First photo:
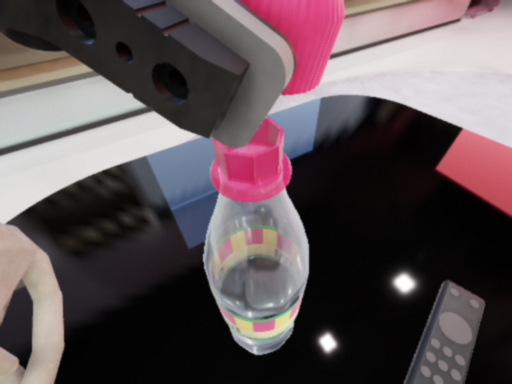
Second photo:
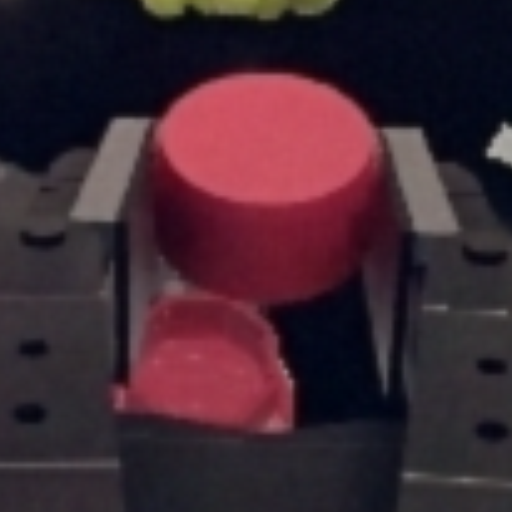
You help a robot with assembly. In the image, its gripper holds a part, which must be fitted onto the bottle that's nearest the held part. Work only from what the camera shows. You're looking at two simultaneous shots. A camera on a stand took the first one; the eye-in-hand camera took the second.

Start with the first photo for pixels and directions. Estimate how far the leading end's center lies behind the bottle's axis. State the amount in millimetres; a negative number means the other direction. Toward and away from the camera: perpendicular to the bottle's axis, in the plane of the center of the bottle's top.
-9.3
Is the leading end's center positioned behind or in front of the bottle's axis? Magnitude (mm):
9.3 mm in front
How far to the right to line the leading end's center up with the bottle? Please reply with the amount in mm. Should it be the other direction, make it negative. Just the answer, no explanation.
-4.2
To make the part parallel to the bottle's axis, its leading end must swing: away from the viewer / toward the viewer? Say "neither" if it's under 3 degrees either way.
neither
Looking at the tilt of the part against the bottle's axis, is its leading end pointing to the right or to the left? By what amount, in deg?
12 degrees left
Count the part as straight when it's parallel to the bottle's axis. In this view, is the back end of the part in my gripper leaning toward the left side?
No
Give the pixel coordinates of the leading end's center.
(259, 62)
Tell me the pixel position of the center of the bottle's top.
(248, 133)
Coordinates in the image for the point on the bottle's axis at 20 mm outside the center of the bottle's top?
(244, 74)
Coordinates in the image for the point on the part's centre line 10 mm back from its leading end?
(268, 12)
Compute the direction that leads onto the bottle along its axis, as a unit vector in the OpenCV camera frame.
[0.04, 0.67, 0.74]
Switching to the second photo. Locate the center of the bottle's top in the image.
(201, 357)
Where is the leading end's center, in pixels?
(263, 223)
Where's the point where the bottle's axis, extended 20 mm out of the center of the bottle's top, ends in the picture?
(207, 290)
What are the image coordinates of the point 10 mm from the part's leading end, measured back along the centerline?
(265, 169)
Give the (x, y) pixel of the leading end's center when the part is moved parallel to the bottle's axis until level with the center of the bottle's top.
(249, 319)
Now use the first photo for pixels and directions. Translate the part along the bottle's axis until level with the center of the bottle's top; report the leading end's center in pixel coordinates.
(261, 150)
